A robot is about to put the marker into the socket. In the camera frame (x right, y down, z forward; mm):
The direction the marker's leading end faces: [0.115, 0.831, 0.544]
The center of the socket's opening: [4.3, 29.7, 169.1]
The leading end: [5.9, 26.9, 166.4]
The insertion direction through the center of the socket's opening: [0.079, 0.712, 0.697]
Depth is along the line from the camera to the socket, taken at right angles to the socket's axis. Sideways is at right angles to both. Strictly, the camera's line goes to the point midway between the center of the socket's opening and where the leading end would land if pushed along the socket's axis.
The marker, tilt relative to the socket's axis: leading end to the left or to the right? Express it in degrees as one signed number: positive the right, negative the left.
1
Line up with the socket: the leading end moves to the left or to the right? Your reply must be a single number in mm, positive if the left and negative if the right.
2.0
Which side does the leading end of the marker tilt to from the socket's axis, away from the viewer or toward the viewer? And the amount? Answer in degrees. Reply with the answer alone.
Toward, 11°
